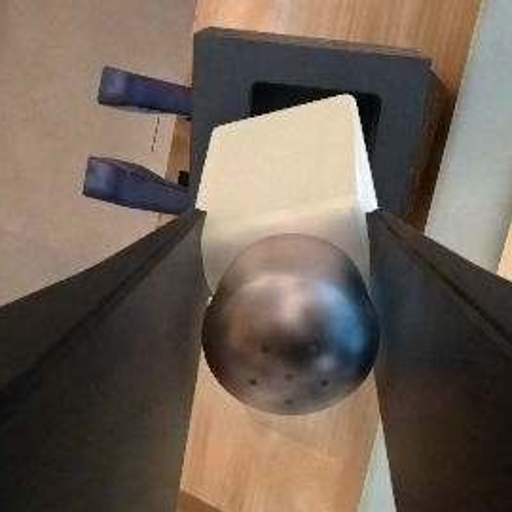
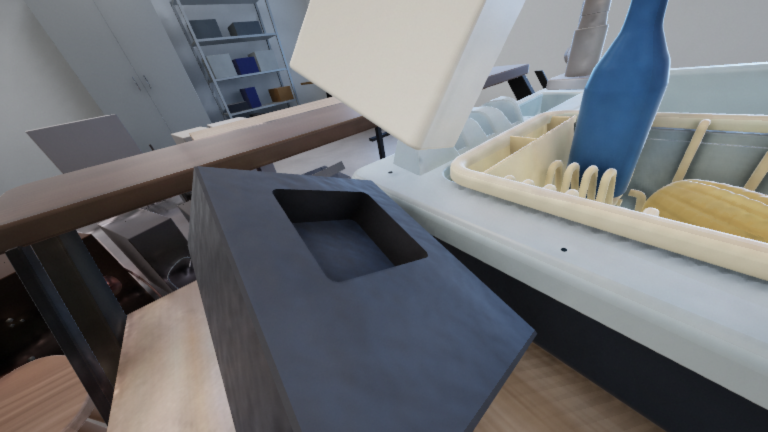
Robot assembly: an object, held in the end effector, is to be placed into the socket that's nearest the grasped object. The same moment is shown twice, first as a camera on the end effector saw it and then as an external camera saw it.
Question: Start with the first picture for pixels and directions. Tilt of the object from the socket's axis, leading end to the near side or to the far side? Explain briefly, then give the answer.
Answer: If it were straight, the object would be seen about 18° from end-on
It's seen about 20° from end-on
Its tail end leans 20 - 18 = 2° to the far side, so its leading end points to the near side
Answer: near side
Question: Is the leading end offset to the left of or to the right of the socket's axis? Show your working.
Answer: Leading end at (298, 176), socket at (308, 152)
Gap along the axis ≈ 34.2 mm
Pushed straight in, it lands at (299, 141)
Its miss has a component of 9.3 px left
Scale that way ≈ 3.19 px/mm
Offset = 9.3 / 3.19 = 2.9 mm
Answer: left
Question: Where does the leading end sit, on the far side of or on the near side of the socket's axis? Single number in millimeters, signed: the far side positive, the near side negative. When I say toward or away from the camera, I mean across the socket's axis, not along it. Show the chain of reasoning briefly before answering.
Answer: The first picture: leading end at (298, 176), socket at (308, 152)
The second picture: leading end at (383, 115), socket at (353, 223)
Let g be the gap along the axis, d the offset away from the first picture's camera, and s the offset to the right in the first picture
s ≈ -2.9 mm
In the first picture it looks 5.9 mm out along the axis: 0.28 g + 0.96 d + 0.03 s = 5.9
In the second picture it looks 29.3 mm out along the axis: 0.86 g - 0.3 d + 0.41 s = 29.3
Solving: g = 34.2 mm, d = -3.7 mm
Answer: -3.7
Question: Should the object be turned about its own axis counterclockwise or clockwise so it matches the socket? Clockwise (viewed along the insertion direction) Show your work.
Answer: Across its leading end, its midline runs from (231, 192) to (367, 159)
Matched to the socket, that would run from (228, 168) to (368, 183)
So it's rolled about 20° counterclockwise
Answer: clockwise
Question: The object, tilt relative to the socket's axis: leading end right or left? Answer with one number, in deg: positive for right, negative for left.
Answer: 0
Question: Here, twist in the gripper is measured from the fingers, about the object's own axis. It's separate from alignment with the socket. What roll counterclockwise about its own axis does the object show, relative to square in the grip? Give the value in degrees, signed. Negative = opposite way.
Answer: +15
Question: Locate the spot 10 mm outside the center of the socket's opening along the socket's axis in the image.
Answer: (309, 161)
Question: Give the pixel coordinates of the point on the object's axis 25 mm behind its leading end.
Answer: (297, 216)
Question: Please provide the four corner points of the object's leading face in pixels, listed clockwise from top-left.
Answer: (210, 126), (353, 90), (381, 222), (251, 251)
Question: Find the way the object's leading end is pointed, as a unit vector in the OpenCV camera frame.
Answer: [0.04, -0.43, 0.90]
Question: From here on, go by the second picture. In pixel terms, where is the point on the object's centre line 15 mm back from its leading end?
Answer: (409, 54)
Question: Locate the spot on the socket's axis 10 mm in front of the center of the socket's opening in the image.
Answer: (365, 198)
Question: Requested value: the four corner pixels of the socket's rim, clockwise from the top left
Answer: (269, 188), (365, 192), (431, 256), (331, 284)
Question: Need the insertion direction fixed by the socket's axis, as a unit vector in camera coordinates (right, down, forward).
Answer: [-0.41, 0.80, 0.44]
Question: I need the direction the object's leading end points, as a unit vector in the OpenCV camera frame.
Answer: [-0.42, 0.78, 0.46]
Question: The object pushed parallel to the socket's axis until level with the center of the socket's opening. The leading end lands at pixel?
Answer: (340, 218)
